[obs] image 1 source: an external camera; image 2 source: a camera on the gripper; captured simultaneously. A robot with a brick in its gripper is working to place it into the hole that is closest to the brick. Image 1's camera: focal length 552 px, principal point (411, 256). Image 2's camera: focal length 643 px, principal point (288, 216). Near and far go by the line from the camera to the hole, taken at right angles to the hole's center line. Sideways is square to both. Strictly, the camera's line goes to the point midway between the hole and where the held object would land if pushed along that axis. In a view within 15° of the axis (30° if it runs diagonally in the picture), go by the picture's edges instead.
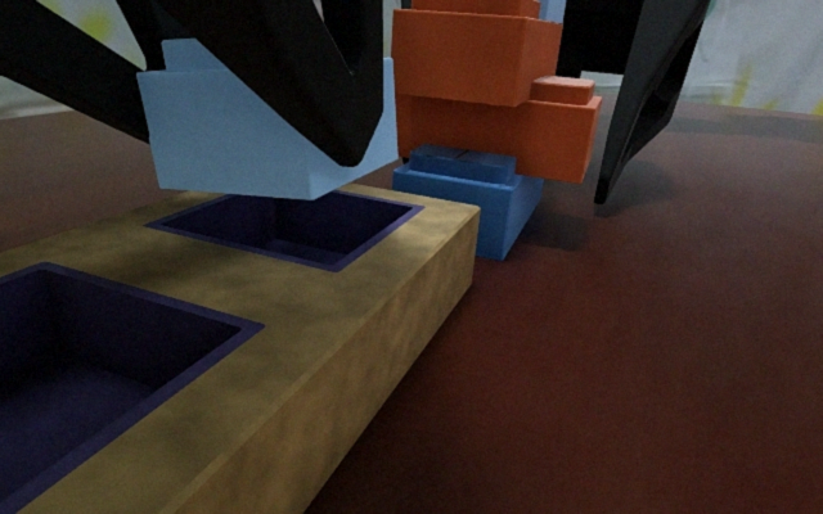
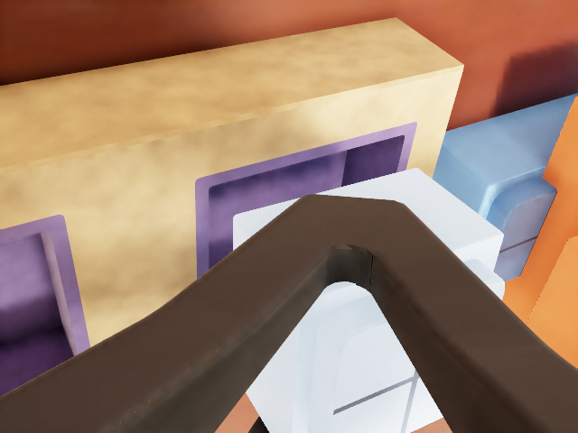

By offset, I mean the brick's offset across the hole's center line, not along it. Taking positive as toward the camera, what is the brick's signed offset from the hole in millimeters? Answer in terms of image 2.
+1.8 mm
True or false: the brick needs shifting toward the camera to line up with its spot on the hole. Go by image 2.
False
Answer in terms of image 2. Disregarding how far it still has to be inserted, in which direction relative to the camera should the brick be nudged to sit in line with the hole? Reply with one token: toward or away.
away
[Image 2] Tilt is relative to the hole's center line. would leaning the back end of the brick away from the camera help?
yes
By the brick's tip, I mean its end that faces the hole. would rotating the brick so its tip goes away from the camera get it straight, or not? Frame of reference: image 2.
no
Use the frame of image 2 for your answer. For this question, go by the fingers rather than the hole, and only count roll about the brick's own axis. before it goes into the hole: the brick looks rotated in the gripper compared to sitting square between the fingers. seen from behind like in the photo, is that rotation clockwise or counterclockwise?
clockwise
